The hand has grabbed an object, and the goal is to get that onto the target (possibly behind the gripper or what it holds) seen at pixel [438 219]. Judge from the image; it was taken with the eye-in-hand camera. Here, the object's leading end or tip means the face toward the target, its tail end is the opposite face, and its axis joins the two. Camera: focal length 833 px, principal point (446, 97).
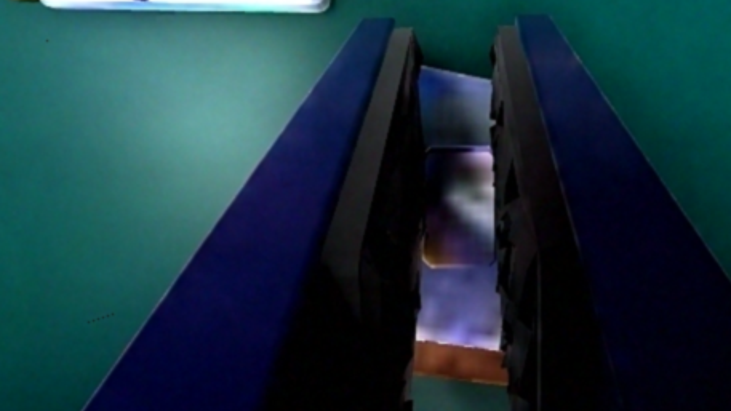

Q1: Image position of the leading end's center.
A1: (459, 204)

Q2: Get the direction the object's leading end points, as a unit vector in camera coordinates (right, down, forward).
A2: [0.02, -0.04, 1.00]

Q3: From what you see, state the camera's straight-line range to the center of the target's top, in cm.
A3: 10.5 cm

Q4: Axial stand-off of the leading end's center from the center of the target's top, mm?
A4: Can't tell exactly from nearly end-on: probably 3 to 15 mm. A look from the side would settle it.

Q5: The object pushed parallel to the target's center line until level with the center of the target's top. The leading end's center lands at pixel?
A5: (456, 201)

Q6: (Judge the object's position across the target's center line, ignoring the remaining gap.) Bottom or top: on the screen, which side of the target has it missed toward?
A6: top

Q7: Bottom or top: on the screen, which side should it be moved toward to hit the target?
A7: bottom

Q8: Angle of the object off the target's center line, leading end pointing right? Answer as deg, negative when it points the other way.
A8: +3

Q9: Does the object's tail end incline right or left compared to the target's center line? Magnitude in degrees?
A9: left, 3 degrees

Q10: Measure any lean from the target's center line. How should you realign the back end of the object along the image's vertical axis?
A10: Tilt it up

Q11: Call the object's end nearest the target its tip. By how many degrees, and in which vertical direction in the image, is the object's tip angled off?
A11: 7° up

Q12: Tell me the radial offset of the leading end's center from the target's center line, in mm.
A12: 3.2 mm
